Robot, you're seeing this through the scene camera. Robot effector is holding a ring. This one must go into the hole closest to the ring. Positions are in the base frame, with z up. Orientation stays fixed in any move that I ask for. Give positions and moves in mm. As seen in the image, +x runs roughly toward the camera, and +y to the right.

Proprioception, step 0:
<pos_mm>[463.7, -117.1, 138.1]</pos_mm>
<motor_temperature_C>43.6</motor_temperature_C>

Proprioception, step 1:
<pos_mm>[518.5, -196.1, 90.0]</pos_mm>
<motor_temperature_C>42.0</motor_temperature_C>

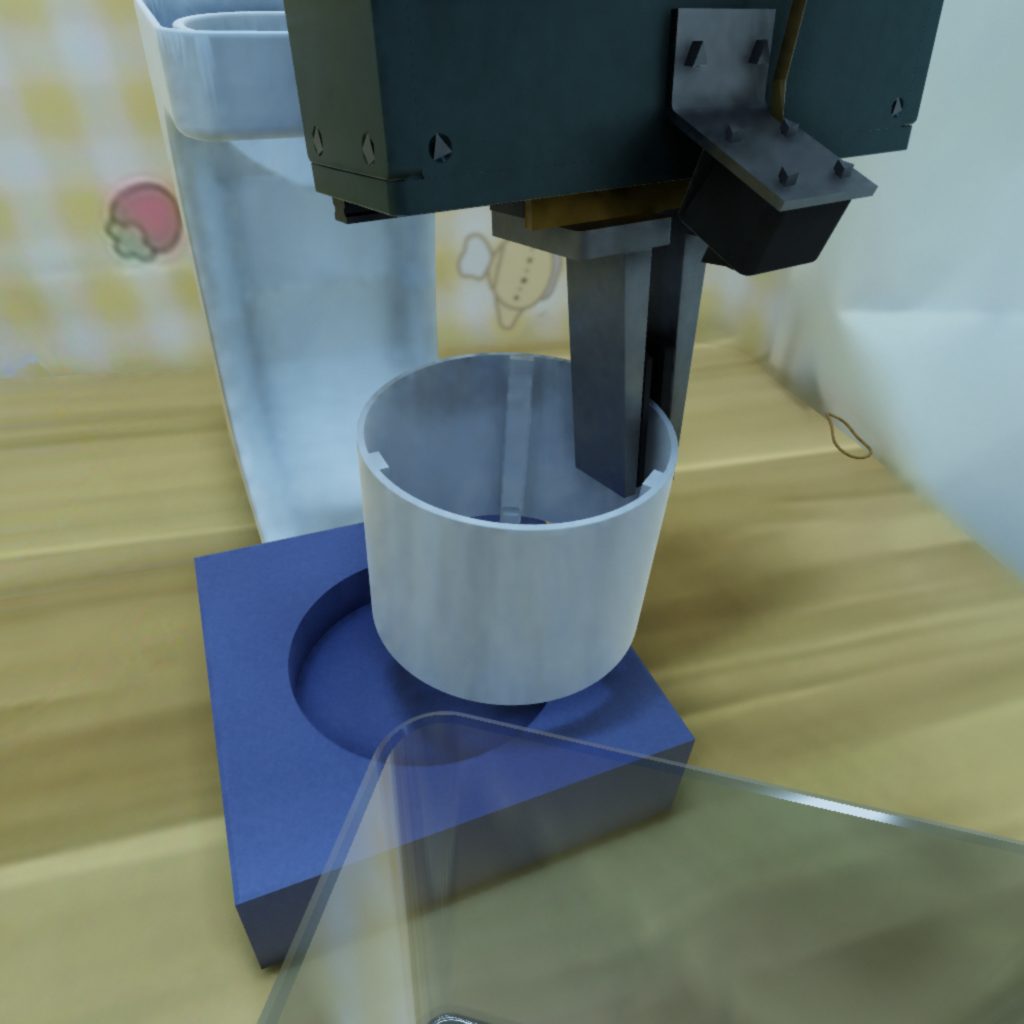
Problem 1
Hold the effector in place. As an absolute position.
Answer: [518.5, -196.1, 90.0]

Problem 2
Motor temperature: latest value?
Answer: 42.0 C

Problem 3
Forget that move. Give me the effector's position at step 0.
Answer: [463.7, -117.1, 138.1]

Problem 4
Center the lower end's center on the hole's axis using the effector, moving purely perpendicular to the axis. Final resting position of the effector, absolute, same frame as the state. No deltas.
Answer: [529.6, -219.3, 90.0]
